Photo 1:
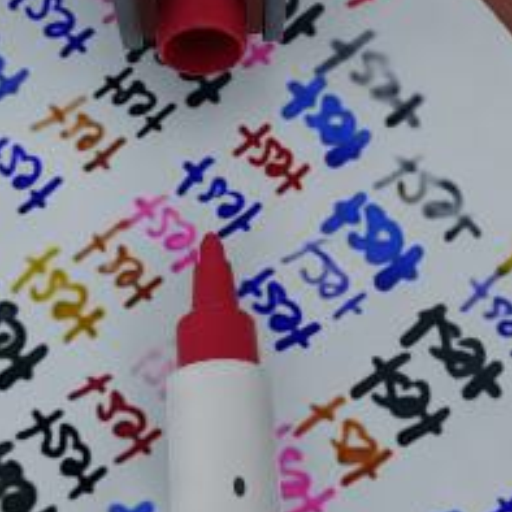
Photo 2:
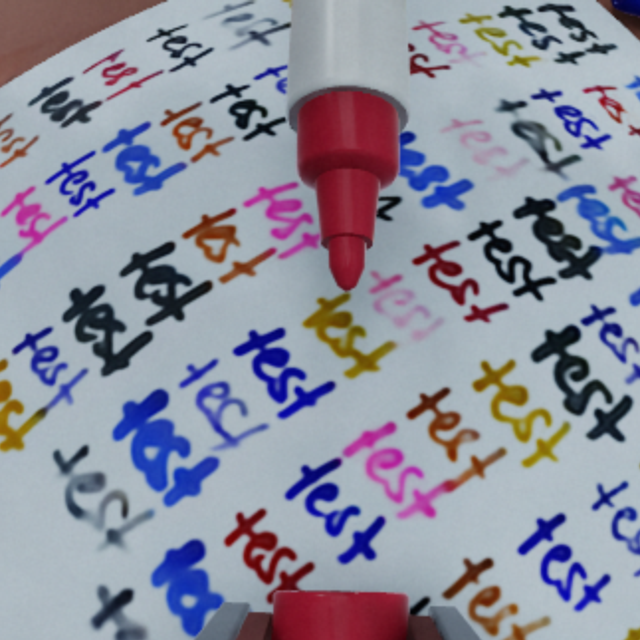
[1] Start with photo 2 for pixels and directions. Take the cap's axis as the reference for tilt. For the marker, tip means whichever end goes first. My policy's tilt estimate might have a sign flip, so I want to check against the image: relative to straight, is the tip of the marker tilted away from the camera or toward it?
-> The tip is tilted away from the camera.

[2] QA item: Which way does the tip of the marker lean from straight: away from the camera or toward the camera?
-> The tip leans 8° away from the camera.

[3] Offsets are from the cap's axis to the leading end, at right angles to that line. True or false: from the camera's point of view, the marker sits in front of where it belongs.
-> True

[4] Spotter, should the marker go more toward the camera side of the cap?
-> No

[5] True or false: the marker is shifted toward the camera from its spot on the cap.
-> True
